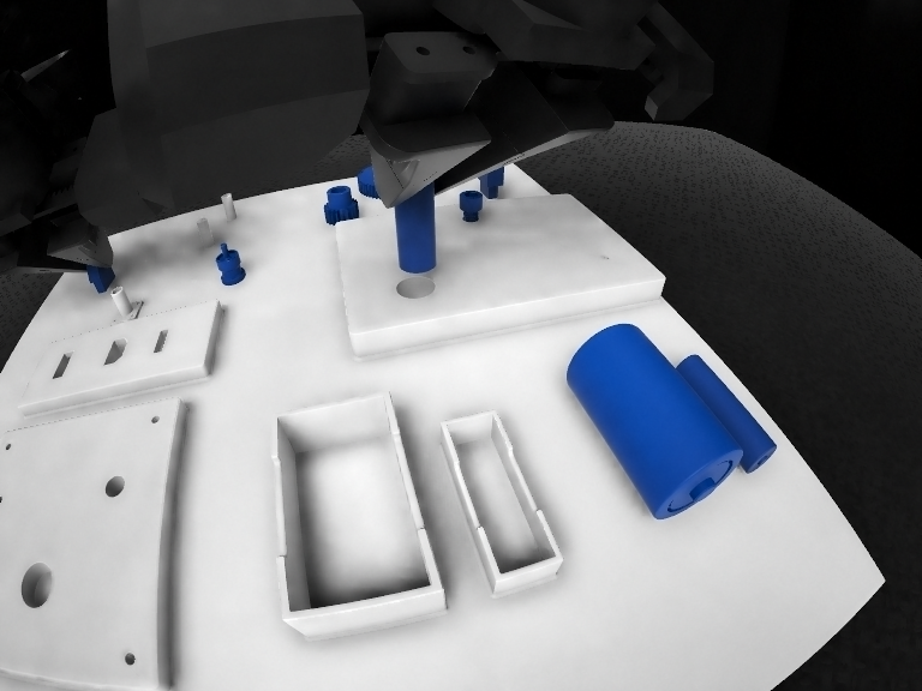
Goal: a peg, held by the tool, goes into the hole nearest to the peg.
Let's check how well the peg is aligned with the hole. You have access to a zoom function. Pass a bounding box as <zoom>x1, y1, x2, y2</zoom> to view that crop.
<zoom>360, 190, 510, 340</zoom>
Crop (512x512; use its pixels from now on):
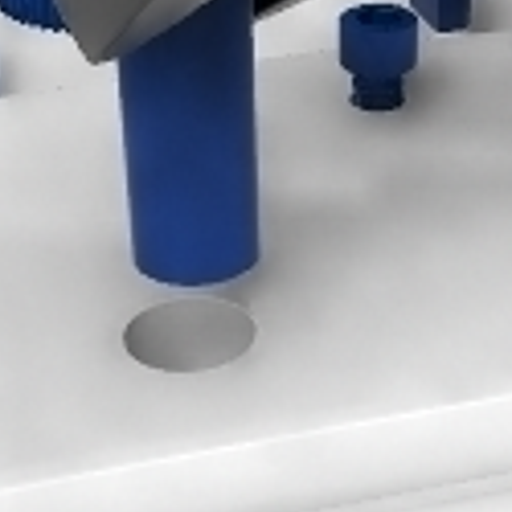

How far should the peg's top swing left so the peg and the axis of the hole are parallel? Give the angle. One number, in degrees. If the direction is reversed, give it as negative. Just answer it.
0.3

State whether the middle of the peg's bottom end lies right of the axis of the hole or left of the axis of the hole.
right

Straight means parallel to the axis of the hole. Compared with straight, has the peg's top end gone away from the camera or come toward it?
Away

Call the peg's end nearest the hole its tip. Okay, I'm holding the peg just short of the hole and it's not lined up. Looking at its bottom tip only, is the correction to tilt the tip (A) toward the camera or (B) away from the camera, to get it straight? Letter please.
B

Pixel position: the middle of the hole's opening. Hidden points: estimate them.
(189, 332)

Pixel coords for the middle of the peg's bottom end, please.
(197, 258)

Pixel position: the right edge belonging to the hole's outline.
(255, 327)

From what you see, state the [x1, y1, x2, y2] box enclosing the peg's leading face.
[133, 229, 260, 288]

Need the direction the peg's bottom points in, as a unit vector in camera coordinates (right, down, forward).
[0.01, 0.79, 0.61]

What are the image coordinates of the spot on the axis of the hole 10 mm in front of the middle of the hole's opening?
(184, 265)

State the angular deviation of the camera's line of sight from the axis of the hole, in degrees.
56.0

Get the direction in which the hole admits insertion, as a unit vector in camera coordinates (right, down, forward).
[0.00, 0.75, 0.67]

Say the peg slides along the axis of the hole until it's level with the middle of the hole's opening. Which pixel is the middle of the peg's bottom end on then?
(201, 325)

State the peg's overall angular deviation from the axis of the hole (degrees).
4.1
